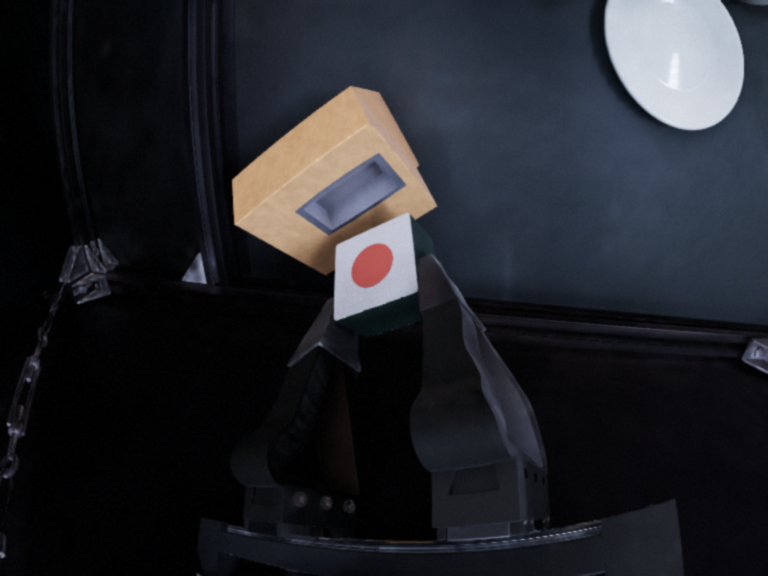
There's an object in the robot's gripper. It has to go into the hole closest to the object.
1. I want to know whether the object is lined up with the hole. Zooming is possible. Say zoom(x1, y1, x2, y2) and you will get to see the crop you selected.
zoom(190, 120, 480, 410)
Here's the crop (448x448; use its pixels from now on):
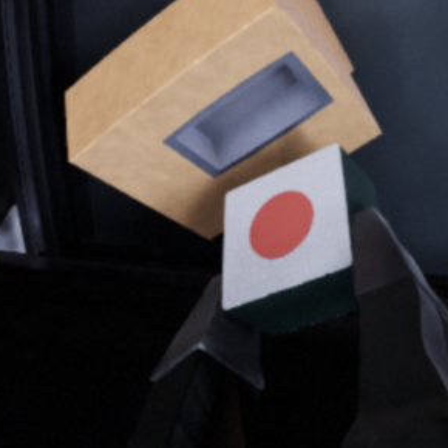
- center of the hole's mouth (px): [249, 119]
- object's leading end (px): [299, 187]
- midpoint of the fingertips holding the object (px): [304, 251]
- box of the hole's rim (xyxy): [173, 60, 323, 171]
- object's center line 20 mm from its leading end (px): [303, 249]
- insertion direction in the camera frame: [-0.29, -0.82, 0.48]
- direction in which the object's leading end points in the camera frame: [-0.05, -0.85, 0.52]
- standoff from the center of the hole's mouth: 19.0 mm
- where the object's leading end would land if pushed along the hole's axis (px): [280, 138]
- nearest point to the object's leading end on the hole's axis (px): [267, 170]
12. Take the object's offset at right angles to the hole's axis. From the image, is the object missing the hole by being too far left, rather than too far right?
No
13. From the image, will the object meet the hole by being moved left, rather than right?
Yes
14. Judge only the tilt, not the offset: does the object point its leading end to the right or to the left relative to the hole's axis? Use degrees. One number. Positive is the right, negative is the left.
13.7
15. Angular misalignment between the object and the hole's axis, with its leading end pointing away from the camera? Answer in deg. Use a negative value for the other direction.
4.0
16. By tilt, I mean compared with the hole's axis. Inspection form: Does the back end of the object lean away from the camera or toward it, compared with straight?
The back end leans 4.0° toward the camera.
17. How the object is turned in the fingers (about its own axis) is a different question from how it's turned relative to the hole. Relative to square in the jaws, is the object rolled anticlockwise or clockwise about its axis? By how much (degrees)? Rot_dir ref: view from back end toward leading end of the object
0.4 degrees clockwise
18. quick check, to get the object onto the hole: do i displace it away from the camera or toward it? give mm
toward the camera, 12.0 mm
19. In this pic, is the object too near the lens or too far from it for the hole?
Too far
